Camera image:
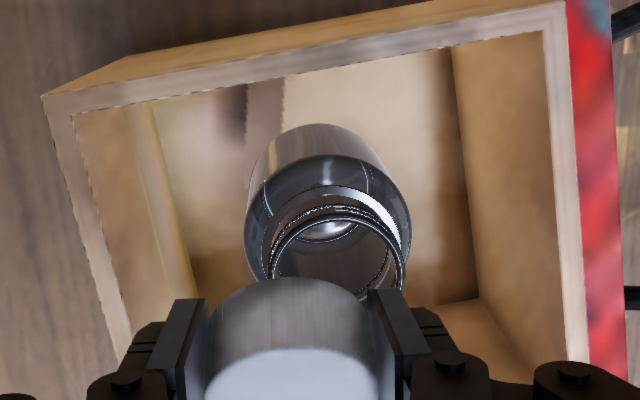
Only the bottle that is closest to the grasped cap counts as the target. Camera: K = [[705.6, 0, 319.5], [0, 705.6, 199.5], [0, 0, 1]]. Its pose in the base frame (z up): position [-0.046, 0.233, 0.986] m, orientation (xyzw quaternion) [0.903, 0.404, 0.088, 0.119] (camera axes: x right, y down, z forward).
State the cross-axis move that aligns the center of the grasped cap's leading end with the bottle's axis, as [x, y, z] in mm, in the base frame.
[1.2, 14.3, 0.0]

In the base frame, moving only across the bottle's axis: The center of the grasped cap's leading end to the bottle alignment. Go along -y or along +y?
+y

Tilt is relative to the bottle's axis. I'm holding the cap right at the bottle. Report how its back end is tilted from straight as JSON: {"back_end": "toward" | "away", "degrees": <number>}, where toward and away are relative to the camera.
{"back_end": "away", "degrees": 24}

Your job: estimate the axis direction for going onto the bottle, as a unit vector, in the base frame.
[0.00, 0.00, -1.00]

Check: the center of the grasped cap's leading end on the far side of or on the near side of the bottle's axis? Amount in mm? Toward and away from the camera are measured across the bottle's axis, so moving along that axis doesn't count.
far side, 7.1 mm

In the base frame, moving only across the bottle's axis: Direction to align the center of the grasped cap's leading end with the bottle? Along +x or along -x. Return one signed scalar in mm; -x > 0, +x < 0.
-1.2

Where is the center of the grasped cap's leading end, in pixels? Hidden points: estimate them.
(289, 331)

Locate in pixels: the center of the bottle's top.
(337, 280)

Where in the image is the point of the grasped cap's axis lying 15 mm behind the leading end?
(291, 388)

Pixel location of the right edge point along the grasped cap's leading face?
(370, 323)

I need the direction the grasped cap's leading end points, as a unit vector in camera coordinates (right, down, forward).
[-0.07, -0.66, 0.75]

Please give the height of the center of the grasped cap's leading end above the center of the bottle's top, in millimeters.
8.8 mm

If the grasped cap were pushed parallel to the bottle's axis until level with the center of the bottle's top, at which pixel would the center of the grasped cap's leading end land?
(288, 314)

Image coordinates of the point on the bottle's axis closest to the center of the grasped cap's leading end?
(341, 295)
